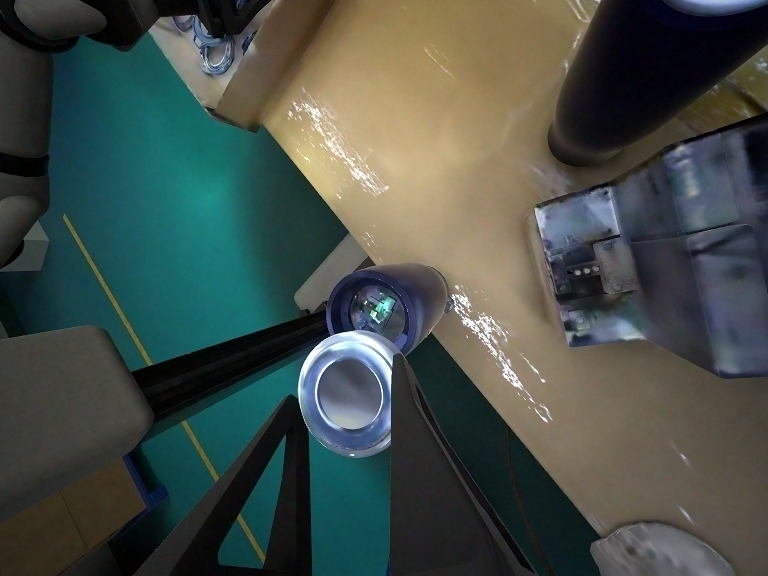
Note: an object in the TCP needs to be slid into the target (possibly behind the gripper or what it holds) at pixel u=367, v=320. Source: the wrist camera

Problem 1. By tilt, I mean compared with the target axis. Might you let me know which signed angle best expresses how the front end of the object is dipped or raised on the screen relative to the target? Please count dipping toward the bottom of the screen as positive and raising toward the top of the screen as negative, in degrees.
+12.4°
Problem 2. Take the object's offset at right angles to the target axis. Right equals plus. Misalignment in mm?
16.0 mm
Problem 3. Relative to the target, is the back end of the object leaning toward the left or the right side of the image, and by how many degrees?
Toward the right side, 6.3 degrees
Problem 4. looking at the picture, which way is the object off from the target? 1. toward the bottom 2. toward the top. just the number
1
